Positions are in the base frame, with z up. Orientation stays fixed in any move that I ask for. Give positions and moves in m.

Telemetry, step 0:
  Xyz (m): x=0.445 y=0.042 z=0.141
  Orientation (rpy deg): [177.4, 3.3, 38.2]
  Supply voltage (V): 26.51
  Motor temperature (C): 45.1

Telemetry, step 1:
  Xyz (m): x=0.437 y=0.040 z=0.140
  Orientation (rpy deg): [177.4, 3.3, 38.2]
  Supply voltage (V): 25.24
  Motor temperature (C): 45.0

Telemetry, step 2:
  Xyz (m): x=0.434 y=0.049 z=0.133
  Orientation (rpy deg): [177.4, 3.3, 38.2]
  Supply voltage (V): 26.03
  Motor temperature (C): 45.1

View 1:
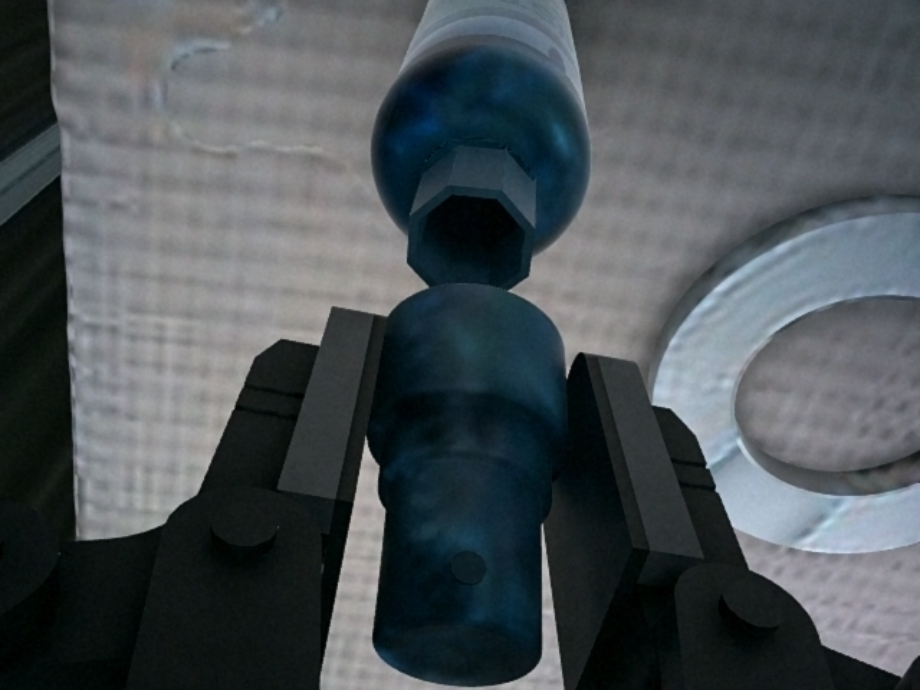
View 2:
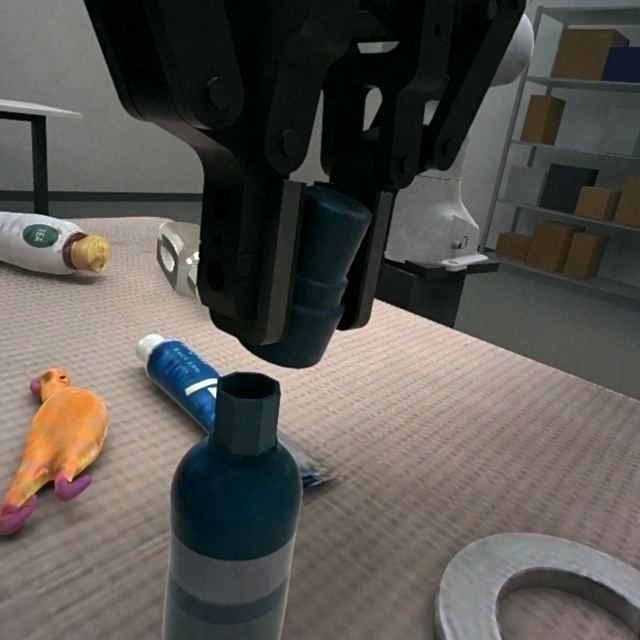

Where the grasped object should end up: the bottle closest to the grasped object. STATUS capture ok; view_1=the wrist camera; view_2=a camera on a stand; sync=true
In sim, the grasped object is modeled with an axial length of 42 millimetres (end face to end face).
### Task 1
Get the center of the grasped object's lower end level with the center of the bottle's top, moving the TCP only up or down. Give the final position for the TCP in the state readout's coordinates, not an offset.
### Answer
x=0.434 y=0.049 z=0.118

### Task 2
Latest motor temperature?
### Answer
45.1 C
